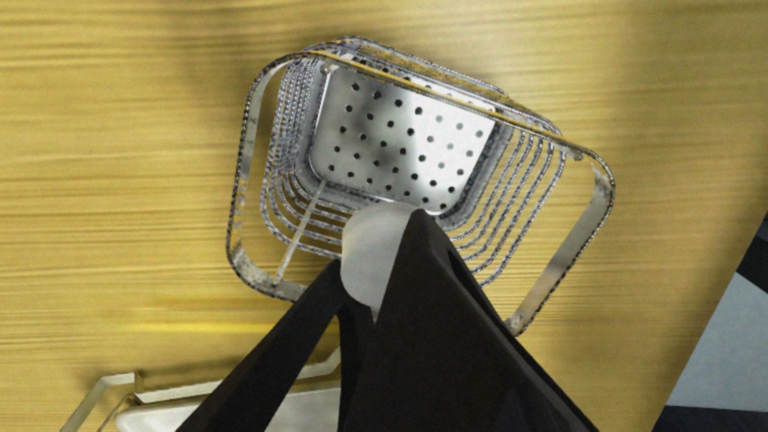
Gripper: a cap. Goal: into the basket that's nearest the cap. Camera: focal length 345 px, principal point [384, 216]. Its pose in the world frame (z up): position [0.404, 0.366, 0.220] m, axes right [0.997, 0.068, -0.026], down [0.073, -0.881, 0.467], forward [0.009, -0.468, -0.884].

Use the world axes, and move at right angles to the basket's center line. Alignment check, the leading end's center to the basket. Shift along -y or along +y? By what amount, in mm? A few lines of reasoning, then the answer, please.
Move right ≈ 5.9 mm, along [0.99, 0.11, 0.00]
Move to the far side ≈ -9.2 mm, along [0.11, -0.99, 0.00]
y: 5.9 × 0.11 + -9.2 × -0.99 = 9.8 mm
Answer: +y, 9.8 mm
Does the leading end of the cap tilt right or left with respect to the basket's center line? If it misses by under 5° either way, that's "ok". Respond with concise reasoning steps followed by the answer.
Leading end at [389, 238]
10 mm back along its center line: [390, 260]
If it were straight, that would be at [389, 256]
The difference has a component of 1.1 px right
At about 3.25 px/mm, that's 1.1 / 3.25 = 0.3 mm
Its rear end leans asin(0.3 / 10) = 2° that way, so its leading end points left
Answer: ok
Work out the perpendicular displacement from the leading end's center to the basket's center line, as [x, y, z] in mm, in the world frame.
[4.9, 9.8, 0.0]
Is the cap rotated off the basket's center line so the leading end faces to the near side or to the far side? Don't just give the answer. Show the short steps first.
If it were straight, the cap would be seen about 32° from end-on
It's seen about 41° from end-on
Its rear end leans 41 - 32 = 9° to the far side, so its leading end points to the near side
Answer: near side
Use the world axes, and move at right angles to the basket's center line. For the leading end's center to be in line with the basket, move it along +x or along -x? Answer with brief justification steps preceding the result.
Move right ≈ 5.9 mm, along [0.99, 0.11, 0.00]
Move to the far side ≈ -9.2 mm, along [0.11, -0.99, 0.00]
x: 5.9 × 0.99 + -9.2 × 0.11 = 4.8 mm
Answer: +x
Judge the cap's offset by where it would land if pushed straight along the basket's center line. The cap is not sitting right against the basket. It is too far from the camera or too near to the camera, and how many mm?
Too far from the camera, by 9.2 mm.
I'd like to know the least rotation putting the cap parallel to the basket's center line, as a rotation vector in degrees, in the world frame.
[-10, -3, 0]
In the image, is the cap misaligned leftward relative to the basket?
Yes
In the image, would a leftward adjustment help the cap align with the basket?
No
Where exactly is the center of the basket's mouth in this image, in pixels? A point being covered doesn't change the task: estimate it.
[405, 189]
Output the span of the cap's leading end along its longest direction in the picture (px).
95 px
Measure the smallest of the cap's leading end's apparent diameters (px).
71 px
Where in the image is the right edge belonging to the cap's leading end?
[437, 236]
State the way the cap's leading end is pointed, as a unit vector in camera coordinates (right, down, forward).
[-0.01, -0.61, 0.79]
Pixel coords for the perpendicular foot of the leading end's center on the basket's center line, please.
[407, 214]
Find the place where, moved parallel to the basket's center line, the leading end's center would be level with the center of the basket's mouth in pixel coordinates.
[390, 211]
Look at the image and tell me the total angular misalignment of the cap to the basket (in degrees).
10°
